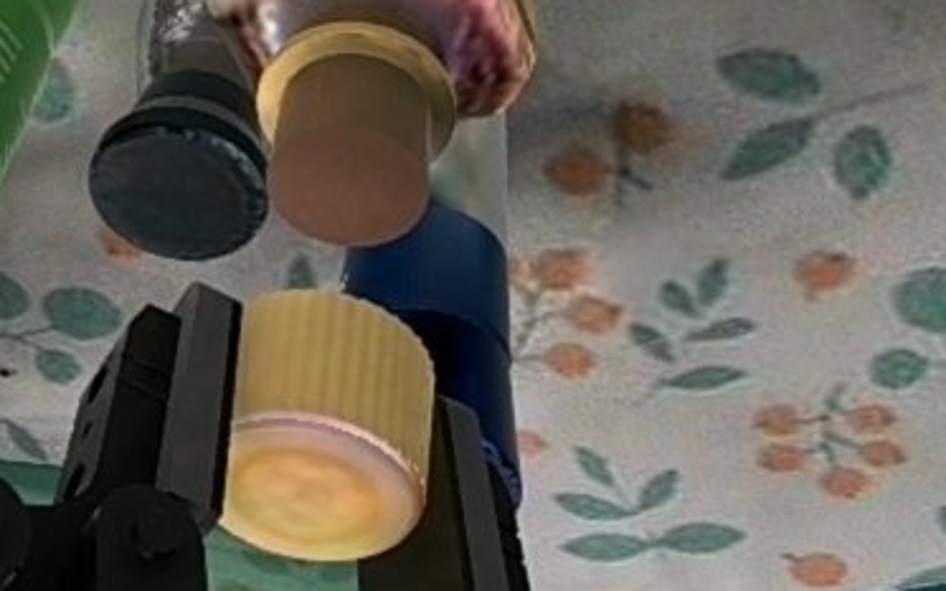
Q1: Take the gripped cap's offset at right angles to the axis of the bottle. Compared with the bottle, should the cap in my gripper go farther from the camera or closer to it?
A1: It should go closer to the camera.

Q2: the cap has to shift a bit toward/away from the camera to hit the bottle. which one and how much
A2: toward, 3.3 mm
